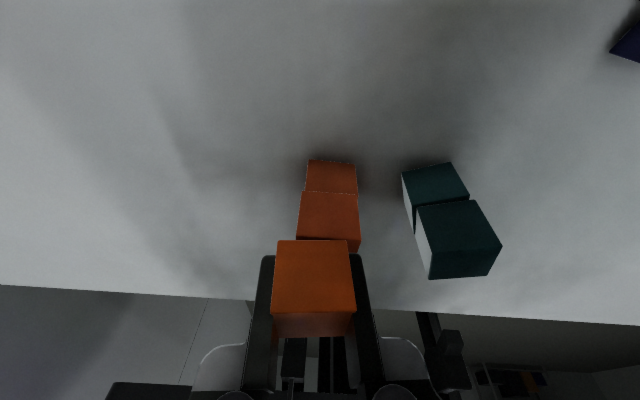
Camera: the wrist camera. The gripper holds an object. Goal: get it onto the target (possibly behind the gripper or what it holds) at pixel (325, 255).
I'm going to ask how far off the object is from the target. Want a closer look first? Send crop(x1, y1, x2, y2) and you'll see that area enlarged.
crop(220, 200, 390, 370)
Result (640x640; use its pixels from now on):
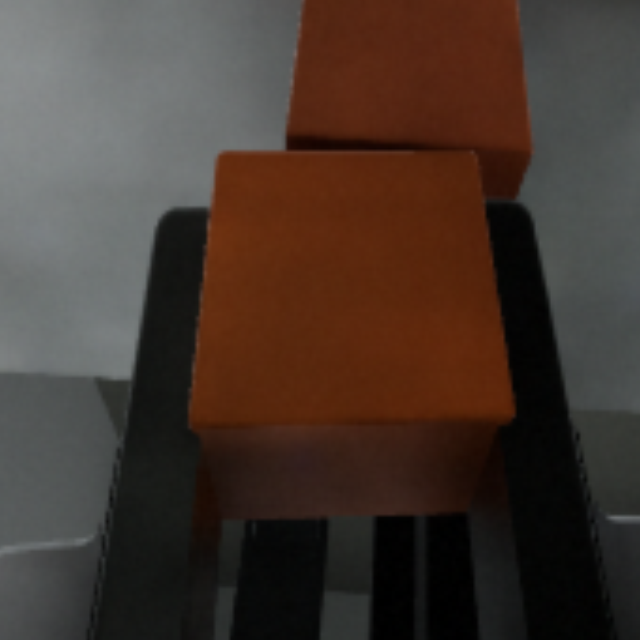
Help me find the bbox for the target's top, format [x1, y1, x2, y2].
[282, 134, 537, 272]
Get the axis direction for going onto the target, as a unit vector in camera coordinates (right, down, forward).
[0.04, -0.72, 0.69]
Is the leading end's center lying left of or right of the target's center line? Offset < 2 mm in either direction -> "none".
left
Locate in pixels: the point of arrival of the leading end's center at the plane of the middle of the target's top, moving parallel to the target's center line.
(345, 196)
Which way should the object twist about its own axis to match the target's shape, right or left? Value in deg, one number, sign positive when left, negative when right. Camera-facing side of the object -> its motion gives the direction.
0
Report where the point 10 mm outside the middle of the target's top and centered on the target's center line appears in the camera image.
(397, 295)
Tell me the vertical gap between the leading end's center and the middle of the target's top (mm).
2.6
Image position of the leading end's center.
(343, 217)
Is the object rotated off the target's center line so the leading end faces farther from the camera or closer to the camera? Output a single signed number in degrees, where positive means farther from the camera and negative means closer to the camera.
2
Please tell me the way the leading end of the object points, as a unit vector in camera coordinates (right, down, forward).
[-0.05, -0.70, 0.71]
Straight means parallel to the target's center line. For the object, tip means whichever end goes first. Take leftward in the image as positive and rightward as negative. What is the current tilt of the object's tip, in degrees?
5°
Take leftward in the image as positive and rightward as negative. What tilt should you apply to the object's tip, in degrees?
-5°
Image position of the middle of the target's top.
(398, 210)
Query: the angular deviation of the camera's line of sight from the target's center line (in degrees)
60
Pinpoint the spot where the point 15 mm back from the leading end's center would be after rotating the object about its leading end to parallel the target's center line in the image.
(334, 357)
